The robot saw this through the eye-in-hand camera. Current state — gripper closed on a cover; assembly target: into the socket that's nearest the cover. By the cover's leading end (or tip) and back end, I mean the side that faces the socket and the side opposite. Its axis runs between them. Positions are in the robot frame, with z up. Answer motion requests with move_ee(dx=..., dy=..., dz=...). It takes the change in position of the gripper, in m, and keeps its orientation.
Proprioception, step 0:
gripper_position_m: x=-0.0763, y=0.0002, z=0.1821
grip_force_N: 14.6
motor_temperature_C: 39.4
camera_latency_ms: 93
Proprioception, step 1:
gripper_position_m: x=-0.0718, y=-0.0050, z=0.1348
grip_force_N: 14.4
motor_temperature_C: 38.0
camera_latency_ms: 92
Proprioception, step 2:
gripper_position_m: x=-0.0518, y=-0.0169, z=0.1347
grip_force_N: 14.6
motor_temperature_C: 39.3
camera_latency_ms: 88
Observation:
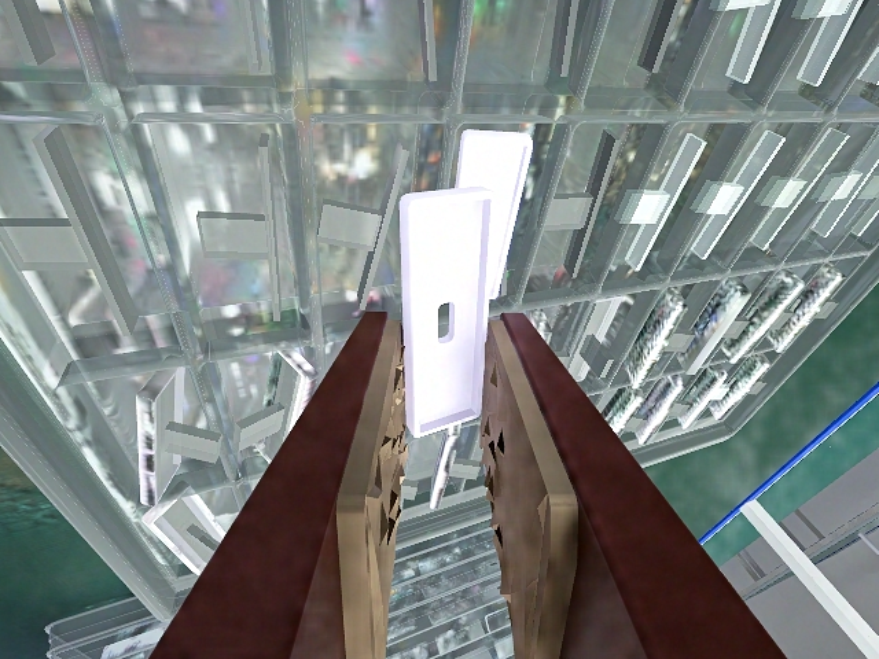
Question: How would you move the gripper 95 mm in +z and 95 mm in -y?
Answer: move_ee(dx=0.0000, dy=-0.0950, dz=0.0950)
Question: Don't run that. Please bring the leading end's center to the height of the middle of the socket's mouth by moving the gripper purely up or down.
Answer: move_ee(dx=0.0000, dy=0.0000, dz=-0.0241)
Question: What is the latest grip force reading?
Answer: 14.6 N
